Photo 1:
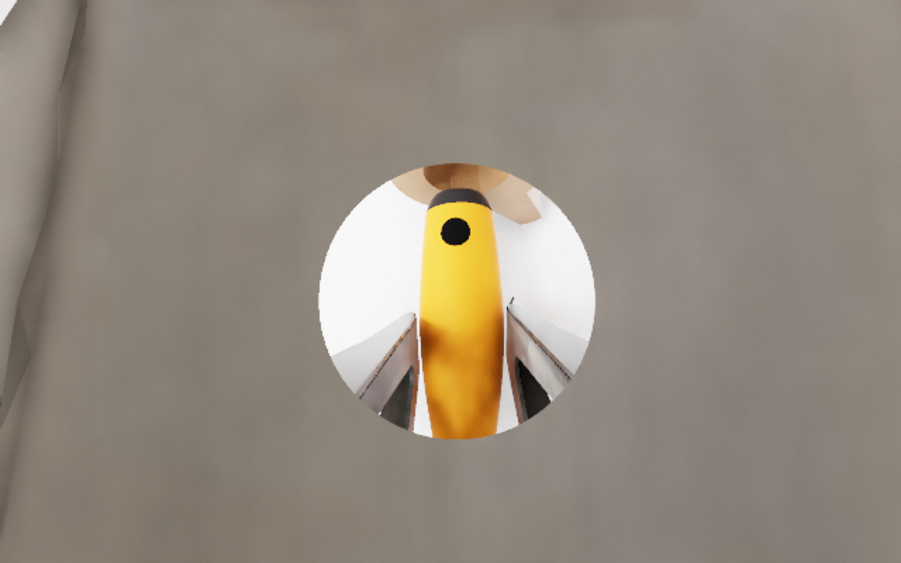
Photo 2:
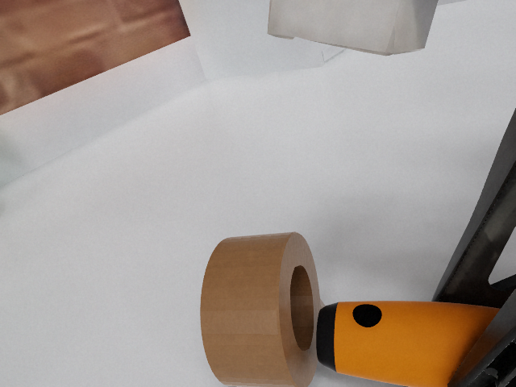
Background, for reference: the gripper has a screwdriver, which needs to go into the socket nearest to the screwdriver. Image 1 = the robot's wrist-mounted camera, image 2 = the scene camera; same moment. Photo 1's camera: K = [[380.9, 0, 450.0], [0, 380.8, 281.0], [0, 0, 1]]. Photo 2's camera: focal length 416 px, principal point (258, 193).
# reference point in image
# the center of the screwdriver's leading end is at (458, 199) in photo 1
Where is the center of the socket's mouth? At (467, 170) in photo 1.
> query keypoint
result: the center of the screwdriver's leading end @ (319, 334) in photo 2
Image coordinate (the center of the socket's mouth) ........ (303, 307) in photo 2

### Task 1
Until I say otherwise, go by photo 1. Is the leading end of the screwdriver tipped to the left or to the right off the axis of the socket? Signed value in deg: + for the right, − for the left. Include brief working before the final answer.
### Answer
Leading end at (458, 199)
50 mm back along its center line: (462, 352)
If it were straight, that would be at (463, 350)
The difference has a component of 1.3 px to the left
At about 3.39 px/mm, that's 1.3 / 3.39 = 0.4 mm
Its tail end leans asin(0.4 / 50) = 0° that way
Answer: 0
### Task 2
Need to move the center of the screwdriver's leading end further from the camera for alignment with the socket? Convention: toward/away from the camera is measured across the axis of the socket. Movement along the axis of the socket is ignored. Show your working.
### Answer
Photo 1: leading end at (458, 199), socket at (467, 170)
Photo 2: leading end at (319, 334), socket at (303, 307)
Let g be the gap along the axis, d the offset away from photo 1's camera, and s the offset to the right in photo 1
s ≈ -3.1 mm
In photo 1 it looks 9.0 mm out along the axis: 0.82 g + 0.58 d + 0.01 s = 9.0
In photo 2 it looks 9.1 mm across the axis (down is positive): 0.7 d - 0.72 s = 9.1
Solving: g = 4.1 mm, d = 9.8 mm
Answer: No
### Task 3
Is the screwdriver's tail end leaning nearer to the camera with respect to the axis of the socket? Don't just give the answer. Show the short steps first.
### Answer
If it were straight, the screwdriver would be seen about 59° from end-on
It's seen about 65° from end-on
Its tail end leans 65 - 59 = 6° further from the camera, so its leading end points nearer to the camera
Answer: No
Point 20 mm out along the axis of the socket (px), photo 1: (469, 228)
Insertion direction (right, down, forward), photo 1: [-0.02, -0.94, 0.33]
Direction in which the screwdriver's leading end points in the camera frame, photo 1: [-0.02, -0.97, 0.23]
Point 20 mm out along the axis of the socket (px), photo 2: (363, 305)
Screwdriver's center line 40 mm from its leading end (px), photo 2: (449, 346)
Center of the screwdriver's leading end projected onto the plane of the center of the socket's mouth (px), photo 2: (308, 334)
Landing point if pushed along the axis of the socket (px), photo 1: (458, 188)
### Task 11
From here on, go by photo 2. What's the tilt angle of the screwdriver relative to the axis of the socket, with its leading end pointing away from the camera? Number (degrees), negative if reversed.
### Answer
-4
